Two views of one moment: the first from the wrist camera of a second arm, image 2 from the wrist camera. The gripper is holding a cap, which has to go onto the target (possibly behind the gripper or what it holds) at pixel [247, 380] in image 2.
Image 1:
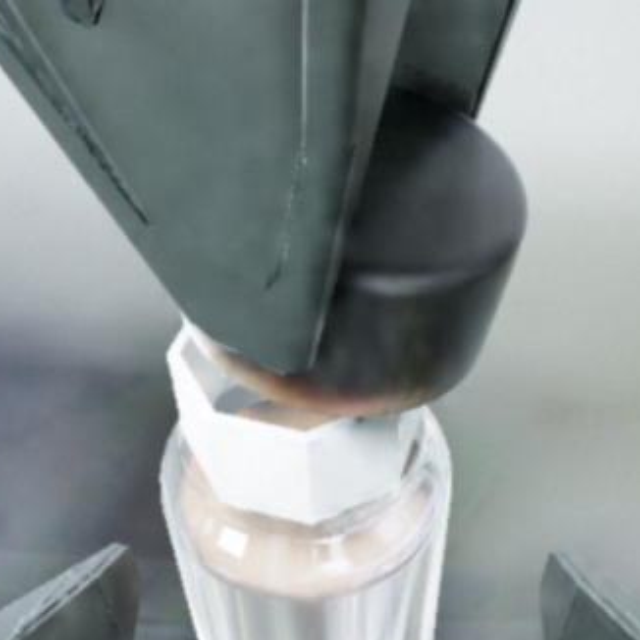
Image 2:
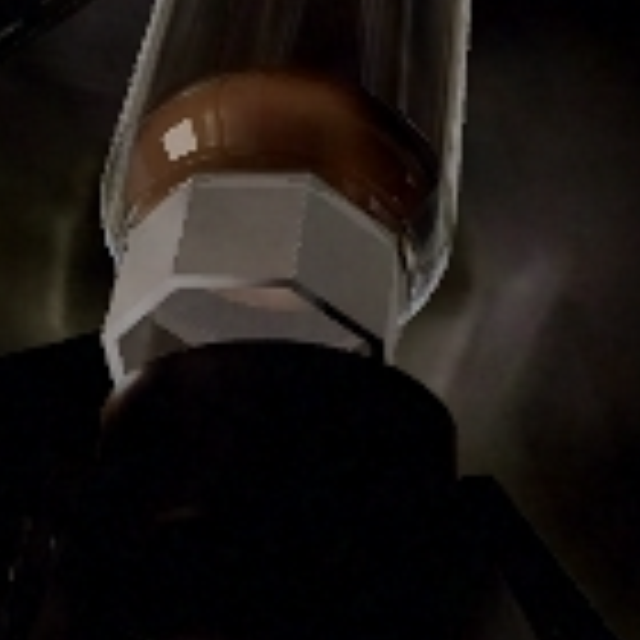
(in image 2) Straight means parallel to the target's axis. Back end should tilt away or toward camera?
toward
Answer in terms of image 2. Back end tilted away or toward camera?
away
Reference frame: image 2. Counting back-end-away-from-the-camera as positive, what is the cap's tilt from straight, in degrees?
9 degrees
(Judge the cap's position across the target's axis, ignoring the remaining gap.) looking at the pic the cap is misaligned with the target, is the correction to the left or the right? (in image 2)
to the left
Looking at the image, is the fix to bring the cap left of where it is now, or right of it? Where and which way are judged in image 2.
The fix is to bring it left.
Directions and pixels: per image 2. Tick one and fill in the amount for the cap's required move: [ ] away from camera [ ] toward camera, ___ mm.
Toward camera, 2.6 mm
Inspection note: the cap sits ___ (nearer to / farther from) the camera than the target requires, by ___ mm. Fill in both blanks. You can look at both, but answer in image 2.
Farther from, 2.6 mm
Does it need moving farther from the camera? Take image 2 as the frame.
No.
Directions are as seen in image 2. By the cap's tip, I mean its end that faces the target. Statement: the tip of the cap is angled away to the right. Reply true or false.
false
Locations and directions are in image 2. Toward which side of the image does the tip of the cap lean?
Left
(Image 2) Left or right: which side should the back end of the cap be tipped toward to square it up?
Left
